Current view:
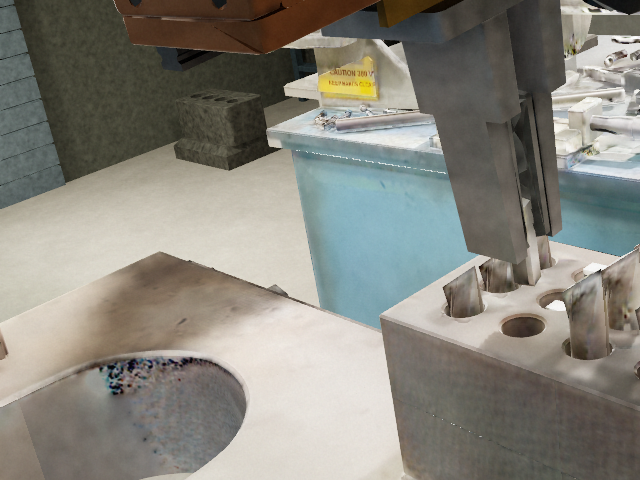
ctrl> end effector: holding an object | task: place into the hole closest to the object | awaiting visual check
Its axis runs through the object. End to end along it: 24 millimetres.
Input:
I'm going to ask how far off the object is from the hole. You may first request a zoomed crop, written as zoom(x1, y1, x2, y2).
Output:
zoom(470, 220, 610, 360)
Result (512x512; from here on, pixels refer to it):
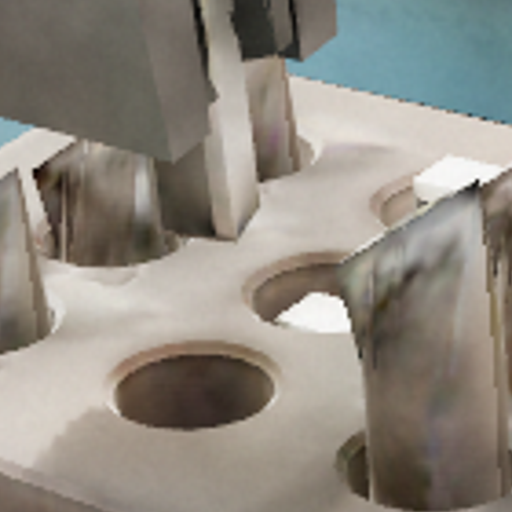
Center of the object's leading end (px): (206, 223)
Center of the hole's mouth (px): (192, 385)
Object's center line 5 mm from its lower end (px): (198, 165)
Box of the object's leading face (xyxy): [151, 197, 260, 250]
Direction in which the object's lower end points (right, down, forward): [0.21, 0.86, 0.46]
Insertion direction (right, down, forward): [0.16, 0.91, 0.38]
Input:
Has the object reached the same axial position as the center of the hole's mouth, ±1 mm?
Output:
No
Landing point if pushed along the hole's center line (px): (218, 370)
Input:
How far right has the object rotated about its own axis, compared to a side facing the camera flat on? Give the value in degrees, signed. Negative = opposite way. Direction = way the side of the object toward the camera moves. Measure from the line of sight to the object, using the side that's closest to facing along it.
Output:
-25
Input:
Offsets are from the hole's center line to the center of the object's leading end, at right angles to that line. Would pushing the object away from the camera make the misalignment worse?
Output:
Yes
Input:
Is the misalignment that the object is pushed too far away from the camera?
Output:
Yes
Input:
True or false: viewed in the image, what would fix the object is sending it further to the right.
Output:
False
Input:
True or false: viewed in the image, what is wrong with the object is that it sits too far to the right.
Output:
True
